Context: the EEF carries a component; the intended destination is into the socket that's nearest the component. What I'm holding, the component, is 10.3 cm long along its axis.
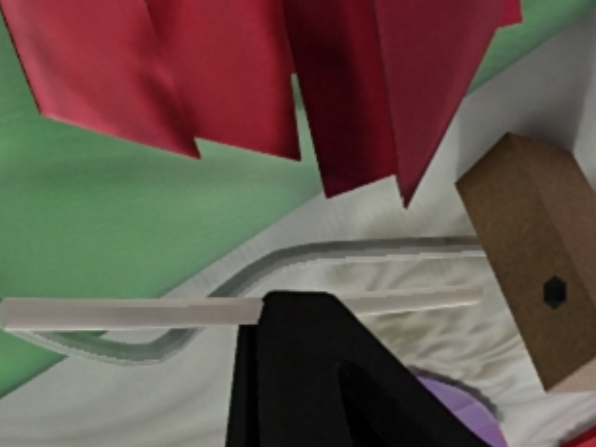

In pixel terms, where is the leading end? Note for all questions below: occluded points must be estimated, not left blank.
[477, 293]
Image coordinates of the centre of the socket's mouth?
[554, 292]
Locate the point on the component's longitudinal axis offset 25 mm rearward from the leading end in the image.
[403, 300]
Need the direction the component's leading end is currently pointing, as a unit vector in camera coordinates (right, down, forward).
[0.71, 0.19, 0.68]
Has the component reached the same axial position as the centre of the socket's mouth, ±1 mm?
No
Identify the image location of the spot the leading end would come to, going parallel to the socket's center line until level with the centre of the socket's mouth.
[519, 297]
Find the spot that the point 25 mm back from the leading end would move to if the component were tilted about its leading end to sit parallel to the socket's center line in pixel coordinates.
[388, 283]
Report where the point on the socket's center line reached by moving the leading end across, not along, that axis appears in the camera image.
[512, 288]
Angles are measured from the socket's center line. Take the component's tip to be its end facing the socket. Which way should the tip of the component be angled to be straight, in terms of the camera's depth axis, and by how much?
Toward the camera, 10°
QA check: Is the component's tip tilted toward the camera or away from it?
The tip is tilted 10° away from the camera.
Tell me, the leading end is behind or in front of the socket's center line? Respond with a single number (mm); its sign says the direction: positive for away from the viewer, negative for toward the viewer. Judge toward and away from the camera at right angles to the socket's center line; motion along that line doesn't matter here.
9
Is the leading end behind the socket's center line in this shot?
Yes
